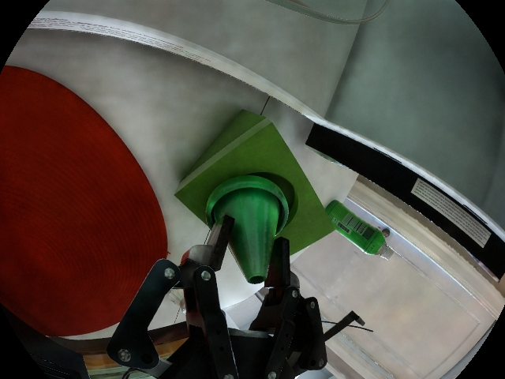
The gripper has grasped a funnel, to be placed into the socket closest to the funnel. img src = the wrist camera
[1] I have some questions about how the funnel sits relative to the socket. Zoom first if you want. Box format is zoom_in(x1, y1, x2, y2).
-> zoom_in(140, 100, 350, 310)
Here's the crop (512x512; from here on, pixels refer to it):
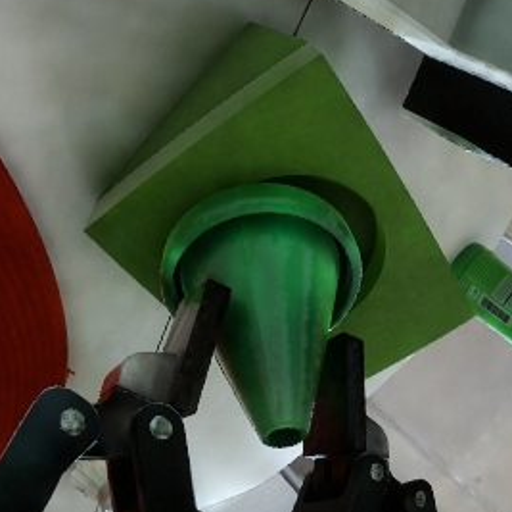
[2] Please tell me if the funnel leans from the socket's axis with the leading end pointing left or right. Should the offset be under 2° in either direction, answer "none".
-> none
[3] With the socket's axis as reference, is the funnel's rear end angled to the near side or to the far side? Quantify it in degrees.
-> far side, 1°
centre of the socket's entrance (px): (291,264)
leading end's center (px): (260,270)
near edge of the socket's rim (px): (277,176)
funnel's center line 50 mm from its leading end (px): (276,379)
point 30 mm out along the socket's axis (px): (304,321)
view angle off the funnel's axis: 38°
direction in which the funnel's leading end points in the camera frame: [-0.11, -0.51, 0.85]
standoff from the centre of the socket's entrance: 0.6 mm
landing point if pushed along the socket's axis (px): (260,269)
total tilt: 1°
